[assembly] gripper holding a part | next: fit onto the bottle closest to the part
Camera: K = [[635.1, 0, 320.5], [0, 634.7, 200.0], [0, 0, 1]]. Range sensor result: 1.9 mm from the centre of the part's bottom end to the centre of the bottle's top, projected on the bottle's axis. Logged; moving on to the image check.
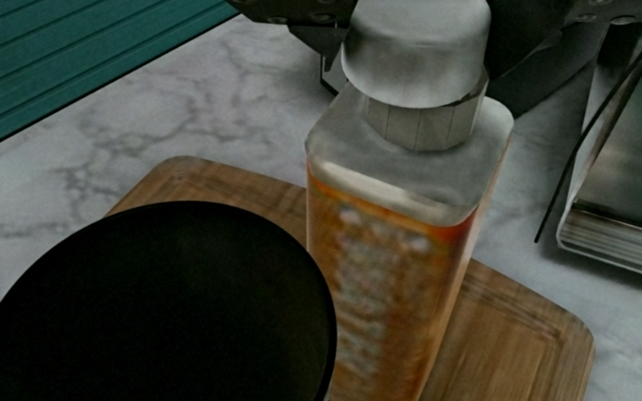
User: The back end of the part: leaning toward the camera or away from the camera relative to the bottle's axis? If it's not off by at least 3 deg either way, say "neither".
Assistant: neither
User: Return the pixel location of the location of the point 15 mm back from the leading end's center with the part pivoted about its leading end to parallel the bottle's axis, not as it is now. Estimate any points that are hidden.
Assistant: (416, 22)
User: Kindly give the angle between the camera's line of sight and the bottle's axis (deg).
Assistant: 55 deg
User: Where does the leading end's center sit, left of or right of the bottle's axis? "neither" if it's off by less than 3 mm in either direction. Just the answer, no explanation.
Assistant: Left
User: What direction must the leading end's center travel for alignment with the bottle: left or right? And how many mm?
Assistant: Right, 5.4 mm
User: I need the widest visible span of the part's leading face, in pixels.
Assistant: 139 px
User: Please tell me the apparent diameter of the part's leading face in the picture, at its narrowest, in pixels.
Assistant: 82 px
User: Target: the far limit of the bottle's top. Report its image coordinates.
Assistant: (432, 36)
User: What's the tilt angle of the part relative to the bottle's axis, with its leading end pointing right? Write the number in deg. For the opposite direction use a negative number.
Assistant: 0
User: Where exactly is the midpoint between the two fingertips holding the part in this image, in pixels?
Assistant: (409, 45)
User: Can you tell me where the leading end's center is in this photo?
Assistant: (410, 65)
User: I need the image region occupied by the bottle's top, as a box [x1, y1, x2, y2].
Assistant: [368, 36, 488, 107]
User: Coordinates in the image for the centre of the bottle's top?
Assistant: (427, 69)
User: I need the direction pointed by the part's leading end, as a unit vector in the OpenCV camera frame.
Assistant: [-0.02, 0.67, 0.74]
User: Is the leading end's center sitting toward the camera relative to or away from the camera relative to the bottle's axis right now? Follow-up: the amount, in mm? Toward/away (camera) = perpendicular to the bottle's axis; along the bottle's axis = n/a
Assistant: Toward, 2.0 mm
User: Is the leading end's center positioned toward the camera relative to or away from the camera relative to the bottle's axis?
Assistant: Toward
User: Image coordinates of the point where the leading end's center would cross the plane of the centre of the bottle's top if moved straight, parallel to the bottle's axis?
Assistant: (409, 70)
